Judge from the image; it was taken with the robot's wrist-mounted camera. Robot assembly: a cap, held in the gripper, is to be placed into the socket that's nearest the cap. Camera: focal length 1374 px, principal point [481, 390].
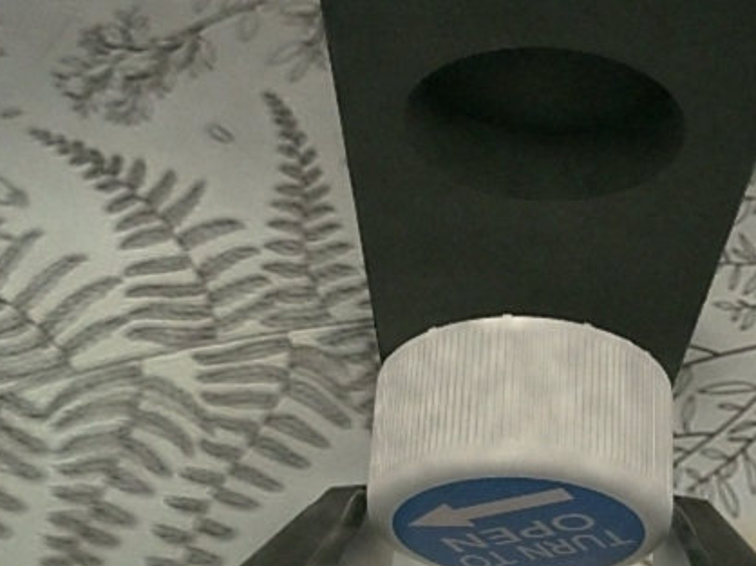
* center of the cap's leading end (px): [524, 392]
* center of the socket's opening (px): [542, 131]
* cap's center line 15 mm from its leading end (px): [518, 527]
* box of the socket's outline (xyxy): [401, 47, 685, 201]
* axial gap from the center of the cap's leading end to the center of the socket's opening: 31 mm
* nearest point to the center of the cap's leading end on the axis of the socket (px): [526, 394]
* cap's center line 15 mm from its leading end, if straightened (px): [515, 534]
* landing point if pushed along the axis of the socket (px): [540, 129]

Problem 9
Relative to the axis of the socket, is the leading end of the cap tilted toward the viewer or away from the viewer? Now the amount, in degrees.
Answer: away, 8.2 deg

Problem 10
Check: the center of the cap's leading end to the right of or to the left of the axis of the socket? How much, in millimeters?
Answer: 0 mm

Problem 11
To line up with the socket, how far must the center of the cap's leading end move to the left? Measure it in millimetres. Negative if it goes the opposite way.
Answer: 0
